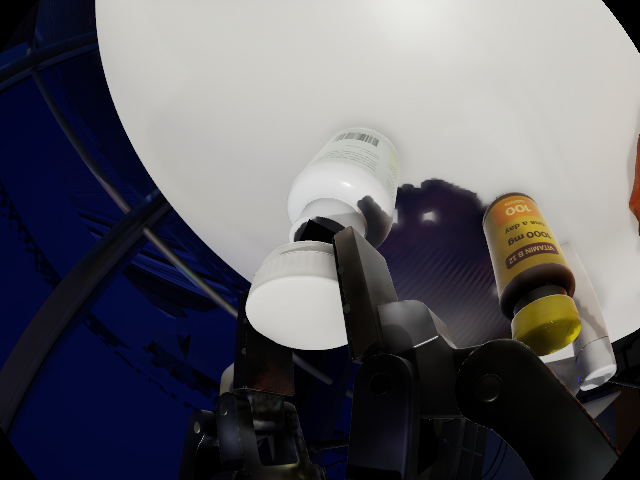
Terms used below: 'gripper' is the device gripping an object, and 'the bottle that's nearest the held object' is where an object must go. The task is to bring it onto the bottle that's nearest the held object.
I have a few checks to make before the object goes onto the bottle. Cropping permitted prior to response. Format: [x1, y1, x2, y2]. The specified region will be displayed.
[230, 130, 470, 370]
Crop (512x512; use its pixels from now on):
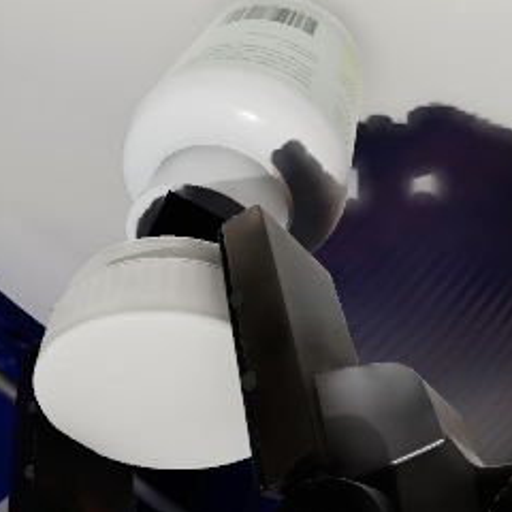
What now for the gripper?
Swing the object's tail end 14° to the left and 9° away from the viewer, pivoting on its leading end. Move the object 1.7 mm to the left and 7.4 mm away from the viewer. Then guide it straight on.
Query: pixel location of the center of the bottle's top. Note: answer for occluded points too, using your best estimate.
(198, 247)
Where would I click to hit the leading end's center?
(173, 323)
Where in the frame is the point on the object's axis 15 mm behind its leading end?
(167, 397)
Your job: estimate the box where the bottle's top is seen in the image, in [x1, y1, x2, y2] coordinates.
[127, 183, 274, 301]
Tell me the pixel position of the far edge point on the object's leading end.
(148, 385)
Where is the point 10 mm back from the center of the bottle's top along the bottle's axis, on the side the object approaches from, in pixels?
(182, 281)
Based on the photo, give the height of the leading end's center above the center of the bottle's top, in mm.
25.2 mm
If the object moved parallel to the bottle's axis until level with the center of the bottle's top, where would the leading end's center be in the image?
(216, 227)
